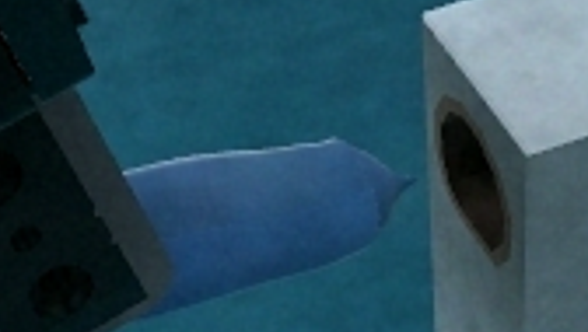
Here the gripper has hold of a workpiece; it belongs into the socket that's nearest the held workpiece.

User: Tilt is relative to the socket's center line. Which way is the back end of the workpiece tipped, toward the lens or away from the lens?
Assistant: Toward the lens
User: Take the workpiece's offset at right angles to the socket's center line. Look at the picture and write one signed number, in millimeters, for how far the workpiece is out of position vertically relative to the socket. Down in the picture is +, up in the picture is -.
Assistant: -2 mm
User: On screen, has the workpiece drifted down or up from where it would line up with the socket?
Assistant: Up
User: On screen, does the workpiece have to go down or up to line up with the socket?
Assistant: Down
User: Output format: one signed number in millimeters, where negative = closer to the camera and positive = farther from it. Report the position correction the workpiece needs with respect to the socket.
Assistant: 4
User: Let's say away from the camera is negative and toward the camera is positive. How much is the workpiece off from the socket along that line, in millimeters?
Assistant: +4 mm
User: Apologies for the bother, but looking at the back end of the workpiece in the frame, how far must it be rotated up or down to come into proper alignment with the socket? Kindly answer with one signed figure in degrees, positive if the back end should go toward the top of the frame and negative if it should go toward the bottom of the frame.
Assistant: -4.3°
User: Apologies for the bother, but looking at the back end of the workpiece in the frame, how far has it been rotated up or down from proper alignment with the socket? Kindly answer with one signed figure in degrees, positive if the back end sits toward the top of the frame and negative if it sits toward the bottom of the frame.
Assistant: +4.3°
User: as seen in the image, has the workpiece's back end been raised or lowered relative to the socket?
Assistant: it's been raised.
